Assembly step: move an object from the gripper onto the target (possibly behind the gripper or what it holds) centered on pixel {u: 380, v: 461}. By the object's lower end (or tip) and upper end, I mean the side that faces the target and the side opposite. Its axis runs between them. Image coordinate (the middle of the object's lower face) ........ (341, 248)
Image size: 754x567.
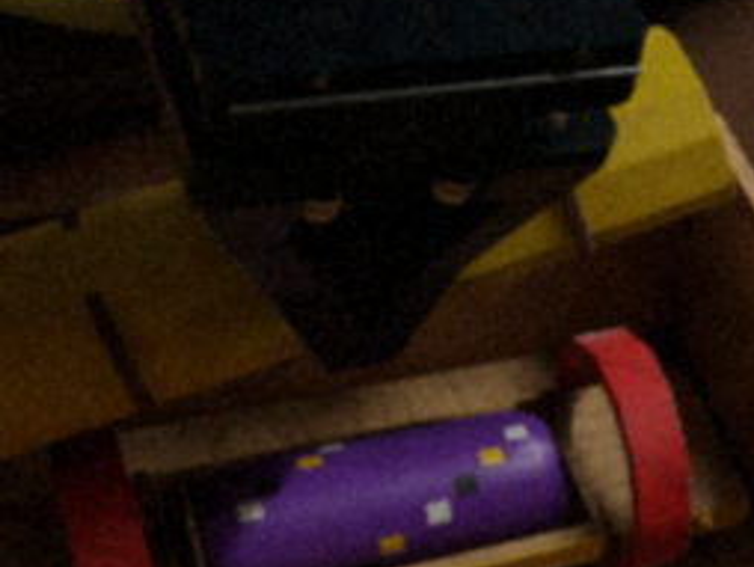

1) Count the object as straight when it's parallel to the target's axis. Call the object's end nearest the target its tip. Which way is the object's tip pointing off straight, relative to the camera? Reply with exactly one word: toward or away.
away

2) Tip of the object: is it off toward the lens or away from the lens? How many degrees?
Away from the lens, 8°

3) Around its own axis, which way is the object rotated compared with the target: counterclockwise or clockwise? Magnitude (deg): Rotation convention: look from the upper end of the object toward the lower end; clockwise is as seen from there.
counterclockwise, 1 degree
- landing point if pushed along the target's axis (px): (345, 361)

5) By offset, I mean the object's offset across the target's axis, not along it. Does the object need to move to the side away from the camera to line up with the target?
No

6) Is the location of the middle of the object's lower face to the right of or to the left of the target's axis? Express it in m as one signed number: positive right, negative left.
-0.0062

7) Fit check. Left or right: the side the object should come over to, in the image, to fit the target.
Right

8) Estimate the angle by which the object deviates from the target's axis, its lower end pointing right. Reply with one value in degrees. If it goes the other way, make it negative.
13

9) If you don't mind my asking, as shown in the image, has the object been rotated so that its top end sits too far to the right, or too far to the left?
Its top end sits 13° too far to the left.
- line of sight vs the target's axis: 40 degrees
